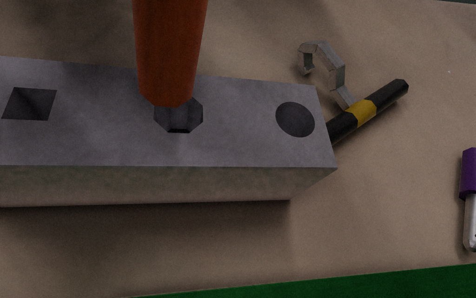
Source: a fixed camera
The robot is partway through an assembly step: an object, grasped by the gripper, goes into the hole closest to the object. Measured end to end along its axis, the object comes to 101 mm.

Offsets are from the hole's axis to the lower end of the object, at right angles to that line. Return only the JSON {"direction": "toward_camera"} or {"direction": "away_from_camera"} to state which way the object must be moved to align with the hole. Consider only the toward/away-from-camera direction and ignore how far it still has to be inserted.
{"direction": "away_from_camera"}
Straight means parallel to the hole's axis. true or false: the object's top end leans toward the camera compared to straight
false
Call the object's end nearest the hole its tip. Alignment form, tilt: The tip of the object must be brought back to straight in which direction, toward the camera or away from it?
The tip must be brought back 5° away from the camera.
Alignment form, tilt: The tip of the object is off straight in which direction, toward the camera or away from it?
The tip is off straight by 5° toward the camera.
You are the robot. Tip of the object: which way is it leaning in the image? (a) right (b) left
b
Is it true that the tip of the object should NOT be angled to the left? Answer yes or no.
yes
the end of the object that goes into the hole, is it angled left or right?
left
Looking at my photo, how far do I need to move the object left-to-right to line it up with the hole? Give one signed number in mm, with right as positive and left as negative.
+3.9 mm
